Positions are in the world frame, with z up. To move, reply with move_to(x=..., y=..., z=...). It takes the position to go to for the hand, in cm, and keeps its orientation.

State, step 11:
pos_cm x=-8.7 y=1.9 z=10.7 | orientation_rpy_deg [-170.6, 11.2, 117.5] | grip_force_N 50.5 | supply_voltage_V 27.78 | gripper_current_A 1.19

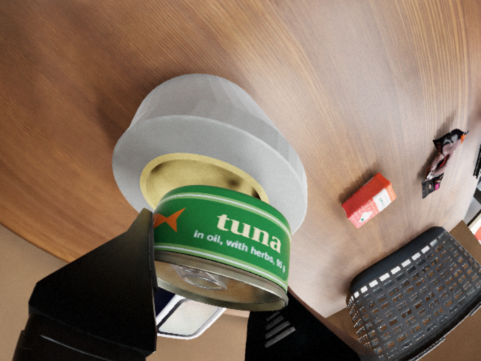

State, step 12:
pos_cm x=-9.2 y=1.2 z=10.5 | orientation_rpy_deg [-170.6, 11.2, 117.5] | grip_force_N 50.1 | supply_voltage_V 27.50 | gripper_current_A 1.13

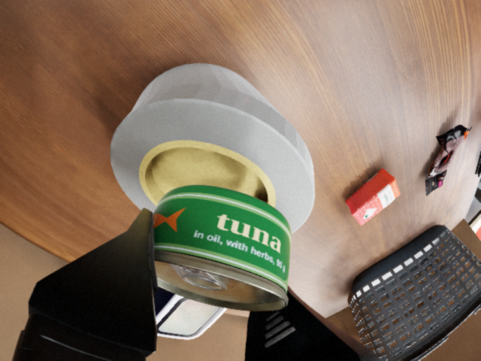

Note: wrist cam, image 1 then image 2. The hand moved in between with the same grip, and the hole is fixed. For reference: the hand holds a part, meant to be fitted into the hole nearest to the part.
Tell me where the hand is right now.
x=-9.2 y=1.2 z=10.5

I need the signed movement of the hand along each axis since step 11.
x=-0.5 y=-0.7 z=-0.2

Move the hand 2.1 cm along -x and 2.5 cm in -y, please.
move_to(x=-11.3, y=-1.3, z=10.5)
